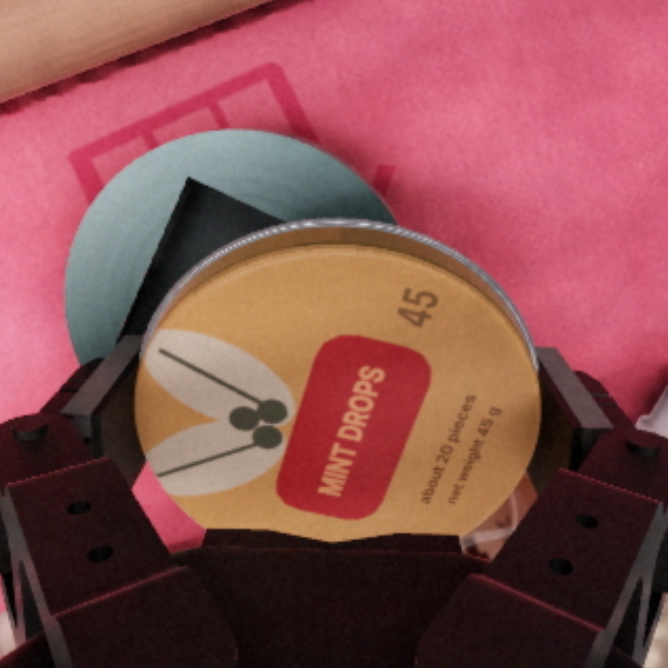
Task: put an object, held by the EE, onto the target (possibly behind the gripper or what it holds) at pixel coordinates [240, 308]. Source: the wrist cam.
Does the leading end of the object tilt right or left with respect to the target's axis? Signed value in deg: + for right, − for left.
-4

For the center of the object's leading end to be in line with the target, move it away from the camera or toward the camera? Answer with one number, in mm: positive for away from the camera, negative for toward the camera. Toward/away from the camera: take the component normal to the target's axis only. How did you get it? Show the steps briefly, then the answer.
Leading end at [338, 398], target at [240, 308]
Gap along the axis ≈ 11.8 mm
Pushed straight on, it lands at [339, 375]
Its miss has a component of 40.5 px away from the camera
Scale that way ≈ 4.52 px/mm
Offset = 40.5 / 4.52 = 9.0 mm
Final answer: -9.0

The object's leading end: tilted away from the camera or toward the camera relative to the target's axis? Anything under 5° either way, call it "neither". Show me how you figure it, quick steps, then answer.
If it were straight, the object would be seen about 24° from end-on
It's seen about 38° from end-on
Its tail end leans 38 - 24 = 14° away from the camera, so its leading end points toward the camera
Final answer: toward

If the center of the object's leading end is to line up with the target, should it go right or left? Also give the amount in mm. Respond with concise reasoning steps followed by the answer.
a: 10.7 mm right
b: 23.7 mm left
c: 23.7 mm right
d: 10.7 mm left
Leading end at [338, 398], target at [240, 308]
Gap along the axis ≈ 11.8 mm
Pushed straight on, it lands at [339, 375]
Its miss has a component of 112.8 px right
Scale that way ≈ 4.76 px/mm
Offset = 112.8 / 4.76 = 23.7 mm
Final answer: b

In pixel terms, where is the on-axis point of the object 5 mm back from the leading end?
[337, 415]

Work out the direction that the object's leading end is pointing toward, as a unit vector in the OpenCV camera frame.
[0.01, -0.42, 0.91]

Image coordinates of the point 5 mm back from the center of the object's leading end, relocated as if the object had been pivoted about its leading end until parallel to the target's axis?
[337, 410]

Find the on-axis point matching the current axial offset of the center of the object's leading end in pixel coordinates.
[230, 326]
